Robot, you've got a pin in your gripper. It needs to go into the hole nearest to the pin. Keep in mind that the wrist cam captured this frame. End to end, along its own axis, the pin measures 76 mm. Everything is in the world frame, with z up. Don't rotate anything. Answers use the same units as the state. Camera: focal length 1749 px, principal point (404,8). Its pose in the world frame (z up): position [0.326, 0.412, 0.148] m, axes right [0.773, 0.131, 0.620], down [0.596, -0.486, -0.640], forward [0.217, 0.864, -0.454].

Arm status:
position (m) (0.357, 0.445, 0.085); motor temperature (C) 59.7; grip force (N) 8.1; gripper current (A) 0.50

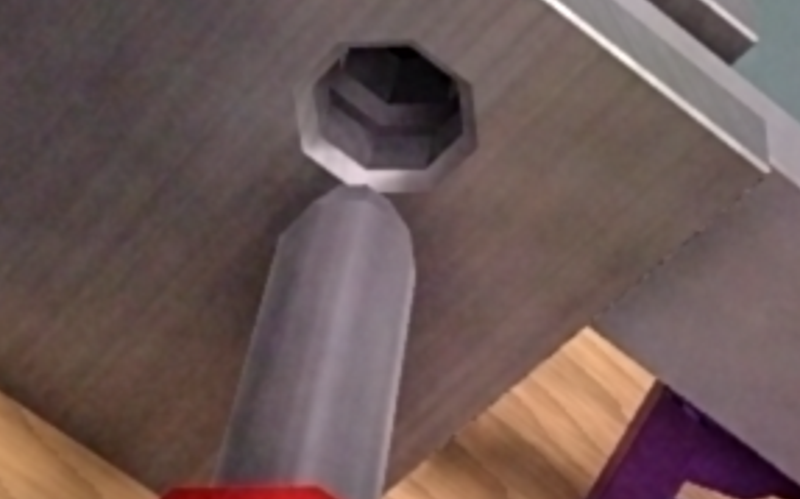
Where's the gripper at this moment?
(0.357, 0.445, 0.085)

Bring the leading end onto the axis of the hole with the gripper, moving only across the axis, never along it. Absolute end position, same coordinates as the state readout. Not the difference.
(0.354, 0.445, 0.091)
